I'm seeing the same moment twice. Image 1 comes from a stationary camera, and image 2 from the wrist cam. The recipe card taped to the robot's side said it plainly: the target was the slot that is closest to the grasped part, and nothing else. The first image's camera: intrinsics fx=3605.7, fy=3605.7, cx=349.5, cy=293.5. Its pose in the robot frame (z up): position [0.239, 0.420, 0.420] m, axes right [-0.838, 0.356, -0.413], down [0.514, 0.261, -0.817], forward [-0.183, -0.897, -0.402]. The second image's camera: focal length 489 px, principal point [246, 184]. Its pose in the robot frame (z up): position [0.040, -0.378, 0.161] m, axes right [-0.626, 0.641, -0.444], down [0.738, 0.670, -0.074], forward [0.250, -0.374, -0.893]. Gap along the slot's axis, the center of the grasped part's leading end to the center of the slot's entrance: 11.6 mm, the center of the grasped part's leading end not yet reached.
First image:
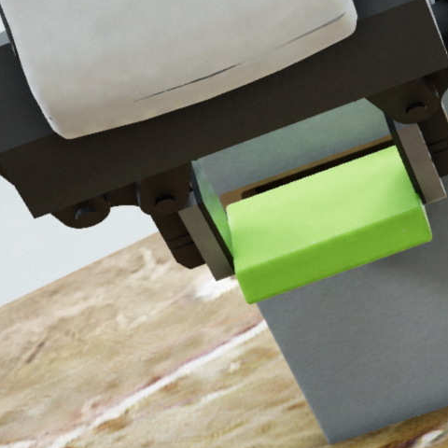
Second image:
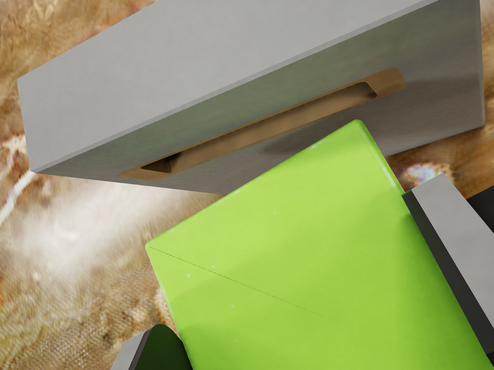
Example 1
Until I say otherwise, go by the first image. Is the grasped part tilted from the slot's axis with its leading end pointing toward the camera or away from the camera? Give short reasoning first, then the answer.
Leading end at [320, 189]
30 mm back along its center line: [327, 230]
If it were straight, that would be at [304, 246]
The difference has a component of 19.4 px toward the camera
At about 3.52 px/mm, that's 19.4 / 3.52 = 5.5 mm
Its rear end leans asin(5.5 / 30) = 11° that way, so its leading end points away from the camera
Answer: away
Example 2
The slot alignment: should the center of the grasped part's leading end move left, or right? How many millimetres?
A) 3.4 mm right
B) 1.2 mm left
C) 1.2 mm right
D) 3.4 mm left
A
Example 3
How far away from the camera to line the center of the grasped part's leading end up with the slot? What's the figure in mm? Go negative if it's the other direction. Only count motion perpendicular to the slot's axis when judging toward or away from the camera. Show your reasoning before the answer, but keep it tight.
The first image: leading end at [320, 189], slot at [336, 181]
The second image: leading end at [251, 188], slot at [252, 134]
Let g be the gap along the axis, d the offset away from the first image's camera, and s the offset to the right in the first image
s ≈ -3.4 mm
In the first image it looks 3.2 mm out along the axis: 0.48 g + 0.88 d = 3.2
In the second image it looks 10.1 mm out along the axis: 0.96 g + 0.27 d + 0.08 s = 10.1
Solving: g = 11.6 mm, d = -2.7 mm
Answer: +2.7
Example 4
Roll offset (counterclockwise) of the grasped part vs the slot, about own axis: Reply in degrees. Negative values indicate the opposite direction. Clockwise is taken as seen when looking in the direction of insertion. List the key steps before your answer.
Across its leading end, its midline runs from [231, 221] to [410, 157]
Matched to the slot, that would run from [234, 228] to [407, 150]
So it's rolled about 5° clockwise
Answer: -5
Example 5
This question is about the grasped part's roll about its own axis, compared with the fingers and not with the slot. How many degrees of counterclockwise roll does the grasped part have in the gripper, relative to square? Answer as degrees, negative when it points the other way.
0
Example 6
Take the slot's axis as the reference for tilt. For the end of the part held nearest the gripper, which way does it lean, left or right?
right
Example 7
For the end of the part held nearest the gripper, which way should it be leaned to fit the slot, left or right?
left
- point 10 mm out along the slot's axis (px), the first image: [331, 199]
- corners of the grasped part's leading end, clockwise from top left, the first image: [224, 204], [403, 140], [416, 174], [237, 238]
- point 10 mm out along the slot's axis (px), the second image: [263, 180]
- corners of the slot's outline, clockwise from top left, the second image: [137, 168], [364, 80], [378, 96], [170, 173]
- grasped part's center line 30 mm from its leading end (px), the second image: [321, 335]
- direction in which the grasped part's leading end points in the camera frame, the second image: [-0.40, -0.86, 0.32]
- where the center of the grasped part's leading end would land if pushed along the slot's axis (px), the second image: [238, 132]
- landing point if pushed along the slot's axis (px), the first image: [326, 168]
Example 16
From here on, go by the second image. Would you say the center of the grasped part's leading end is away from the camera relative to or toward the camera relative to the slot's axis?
toward
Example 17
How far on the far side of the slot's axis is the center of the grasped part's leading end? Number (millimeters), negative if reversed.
-3.5
